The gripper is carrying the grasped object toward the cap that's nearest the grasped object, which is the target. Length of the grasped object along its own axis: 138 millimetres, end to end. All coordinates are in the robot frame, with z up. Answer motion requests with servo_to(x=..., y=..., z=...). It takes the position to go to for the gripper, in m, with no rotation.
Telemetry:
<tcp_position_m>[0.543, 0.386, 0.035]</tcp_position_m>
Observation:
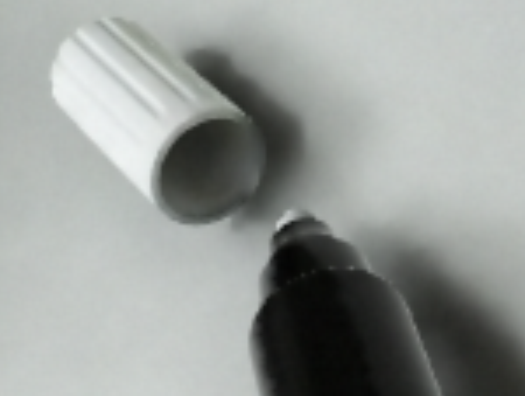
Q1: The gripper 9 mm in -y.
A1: servo_to(x=0.543, y=0.377, z=0.035)
